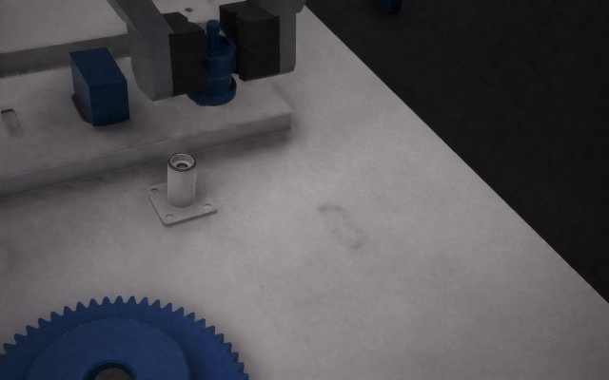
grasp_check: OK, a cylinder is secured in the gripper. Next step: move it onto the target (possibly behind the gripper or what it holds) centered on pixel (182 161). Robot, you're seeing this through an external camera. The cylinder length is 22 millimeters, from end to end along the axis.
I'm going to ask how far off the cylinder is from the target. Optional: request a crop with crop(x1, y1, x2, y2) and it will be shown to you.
crop(80, 0, 290, 210)
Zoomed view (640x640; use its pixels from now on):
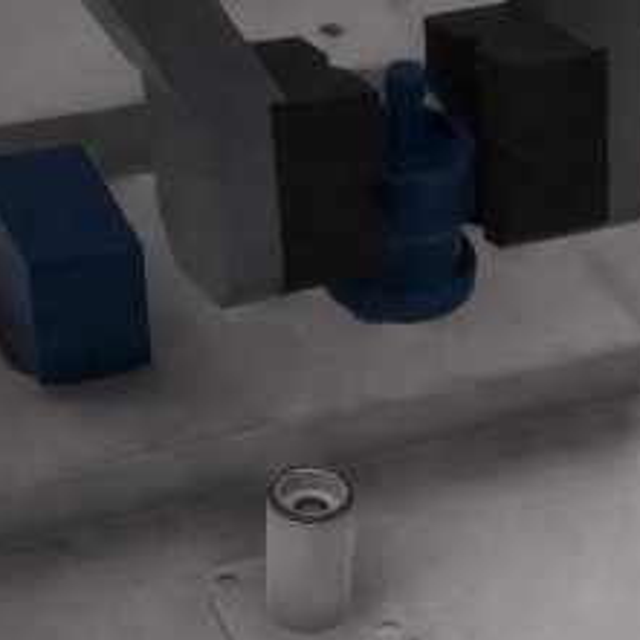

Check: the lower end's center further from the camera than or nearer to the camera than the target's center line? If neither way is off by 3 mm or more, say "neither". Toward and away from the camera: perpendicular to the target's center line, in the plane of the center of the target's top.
further

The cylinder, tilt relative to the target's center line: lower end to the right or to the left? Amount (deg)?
0°

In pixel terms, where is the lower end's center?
(397, 280)

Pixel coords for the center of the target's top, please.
(310, 491)

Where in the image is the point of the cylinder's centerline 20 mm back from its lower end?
(407, 90)

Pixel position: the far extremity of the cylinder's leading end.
(398, 236)

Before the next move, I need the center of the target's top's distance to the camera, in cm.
20.8 cm

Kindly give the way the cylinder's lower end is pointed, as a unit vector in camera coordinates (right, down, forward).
[-0.13, 0.73, 0.67]

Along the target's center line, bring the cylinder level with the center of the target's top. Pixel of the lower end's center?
(389, 452)
